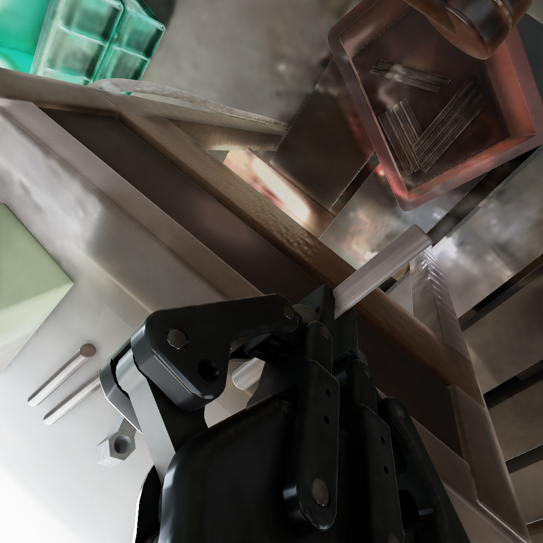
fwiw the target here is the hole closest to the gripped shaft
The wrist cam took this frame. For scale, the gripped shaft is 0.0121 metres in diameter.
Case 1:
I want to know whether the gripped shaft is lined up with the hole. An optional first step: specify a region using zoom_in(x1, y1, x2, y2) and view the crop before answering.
zoom_in(60, 260, 310, 510)
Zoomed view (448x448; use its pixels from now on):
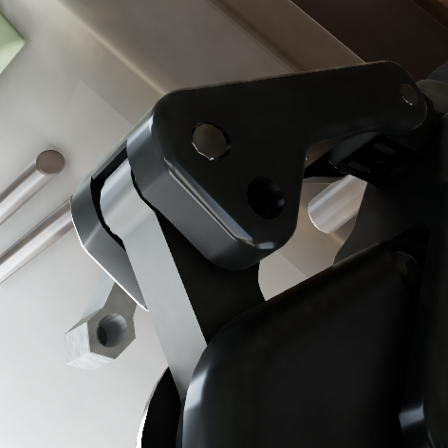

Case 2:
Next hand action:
Swing the gripped shaft's back end 9° toward the bottom of the picture and 8° nearer to the camera, pivoting on its leading end. Move the gripped shaft 1.0 mm toward the bottom of the picture and 7.9 mm nearer to the camera. Then guide it straight in.

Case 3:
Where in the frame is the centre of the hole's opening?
x=112, y=330

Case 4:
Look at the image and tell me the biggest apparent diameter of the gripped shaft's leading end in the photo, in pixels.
39

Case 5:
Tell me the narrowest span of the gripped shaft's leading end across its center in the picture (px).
23

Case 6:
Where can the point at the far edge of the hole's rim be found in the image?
x=126, y=322

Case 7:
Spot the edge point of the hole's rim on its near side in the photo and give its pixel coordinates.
x=97, y=337

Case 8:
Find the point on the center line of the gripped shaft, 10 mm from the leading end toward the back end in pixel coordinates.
x=342, y=200

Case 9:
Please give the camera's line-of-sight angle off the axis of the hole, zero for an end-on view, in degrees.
27

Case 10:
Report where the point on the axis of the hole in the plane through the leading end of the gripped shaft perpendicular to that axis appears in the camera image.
x=306, y=228

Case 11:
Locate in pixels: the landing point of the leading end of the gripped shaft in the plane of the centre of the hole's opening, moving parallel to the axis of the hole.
x=128, y=318

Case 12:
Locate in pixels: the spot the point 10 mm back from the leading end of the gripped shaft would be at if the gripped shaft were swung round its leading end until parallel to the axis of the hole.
x=342, y=205
